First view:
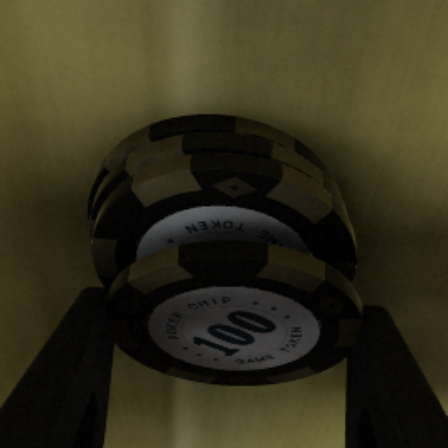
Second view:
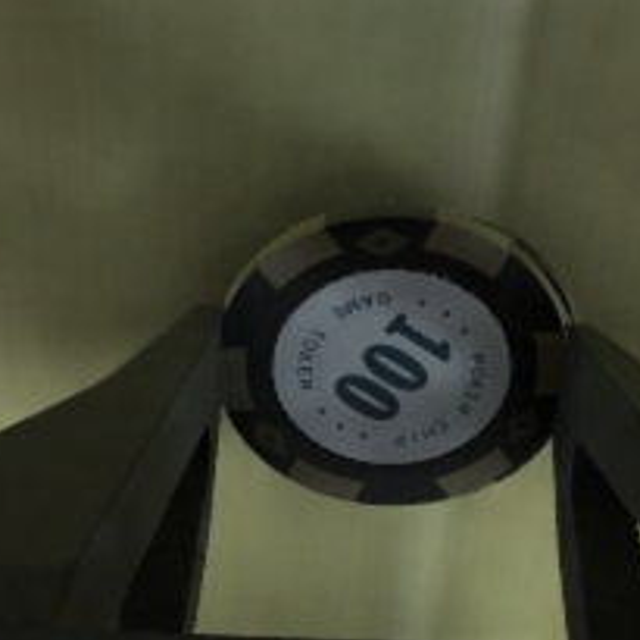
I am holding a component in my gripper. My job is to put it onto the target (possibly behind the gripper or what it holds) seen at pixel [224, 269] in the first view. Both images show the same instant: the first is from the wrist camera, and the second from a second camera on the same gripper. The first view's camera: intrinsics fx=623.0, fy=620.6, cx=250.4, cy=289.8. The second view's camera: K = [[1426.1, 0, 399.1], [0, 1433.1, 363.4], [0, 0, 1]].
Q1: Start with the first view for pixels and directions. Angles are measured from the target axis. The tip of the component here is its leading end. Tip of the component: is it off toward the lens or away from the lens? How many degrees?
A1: Toward the lens, 5°
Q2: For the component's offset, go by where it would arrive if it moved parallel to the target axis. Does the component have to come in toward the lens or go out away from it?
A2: in
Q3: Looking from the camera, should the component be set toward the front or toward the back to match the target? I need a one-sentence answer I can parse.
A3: It should be set toward the front.
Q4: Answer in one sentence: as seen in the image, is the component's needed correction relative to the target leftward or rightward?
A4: Its needed correction is leftward.
